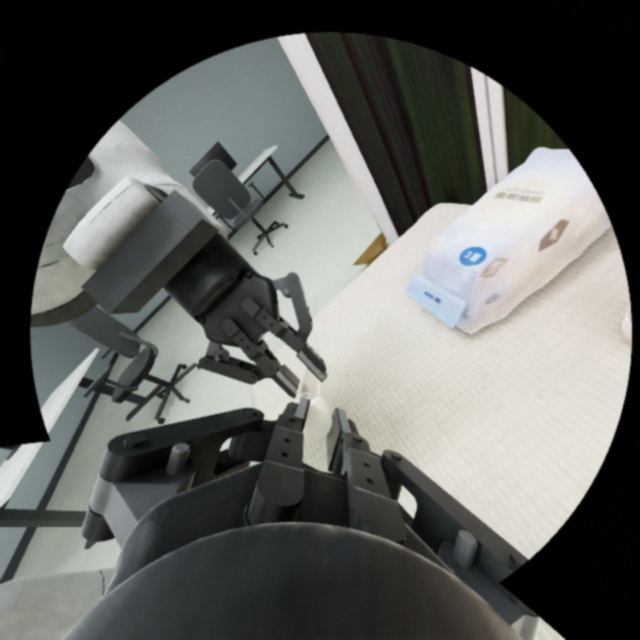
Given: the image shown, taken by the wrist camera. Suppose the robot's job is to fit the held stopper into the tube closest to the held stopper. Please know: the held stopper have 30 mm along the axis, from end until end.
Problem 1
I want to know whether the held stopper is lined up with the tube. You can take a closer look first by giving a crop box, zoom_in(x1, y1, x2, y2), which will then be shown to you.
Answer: zoom_in(280, 380, 380, 480)
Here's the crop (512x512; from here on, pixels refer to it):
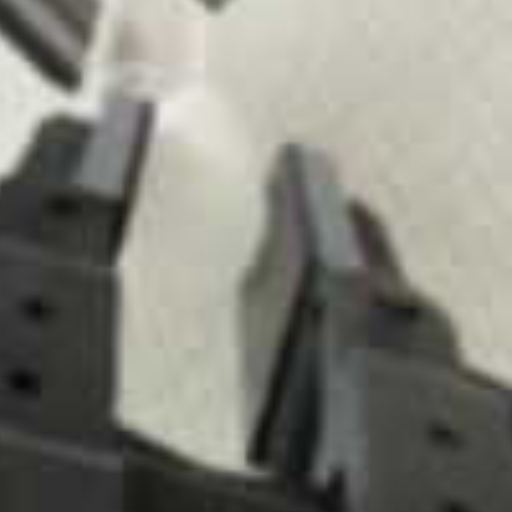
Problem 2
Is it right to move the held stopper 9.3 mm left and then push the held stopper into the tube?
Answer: No. Swing the held stopper's back end 7 degrees away from the camera, pivoting on its leading end. Then make that move, and slide it straight in.
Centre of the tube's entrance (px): [136, 130]
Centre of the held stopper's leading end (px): [196, 141]
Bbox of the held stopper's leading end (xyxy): [142, 86, 250, 196]
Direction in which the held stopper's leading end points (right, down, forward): [0.01, 0.05, 1.00]
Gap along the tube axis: 2.3 mm
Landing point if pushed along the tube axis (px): [196, 134]
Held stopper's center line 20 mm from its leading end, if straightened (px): [193, 209]
